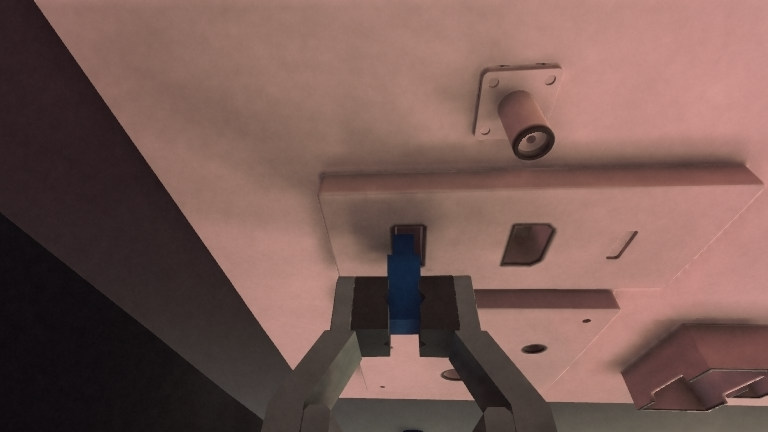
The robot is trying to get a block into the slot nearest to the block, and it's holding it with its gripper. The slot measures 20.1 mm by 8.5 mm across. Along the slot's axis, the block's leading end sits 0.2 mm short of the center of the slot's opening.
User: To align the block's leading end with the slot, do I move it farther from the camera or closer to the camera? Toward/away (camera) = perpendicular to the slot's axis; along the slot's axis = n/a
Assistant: closer

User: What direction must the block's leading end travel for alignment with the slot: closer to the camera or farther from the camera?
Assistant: closer

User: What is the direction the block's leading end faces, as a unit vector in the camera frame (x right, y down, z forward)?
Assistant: [0.02, -0.74, 0.67]

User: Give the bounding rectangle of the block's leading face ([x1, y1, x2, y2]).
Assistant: [392, 233, 413, 267]

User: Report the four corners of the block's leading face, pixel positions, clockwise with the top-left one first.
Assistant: [392, 234], [413, 233], [413, 266], [395, 267]

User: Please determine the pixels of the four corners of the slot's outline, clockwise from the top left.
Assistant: [394, 227], [423, 226], [421, 265], [396, 265]

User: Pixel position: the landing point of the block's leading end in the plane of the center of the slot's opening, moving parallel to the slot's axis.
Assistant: [403, 250]

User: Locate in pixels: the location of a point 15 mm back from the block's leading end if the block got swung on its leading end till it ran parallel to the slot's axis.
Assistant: [404, 292]

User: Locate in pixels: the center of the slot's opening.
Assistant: [409, 247]

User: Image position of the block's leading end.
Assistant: [403, 251]
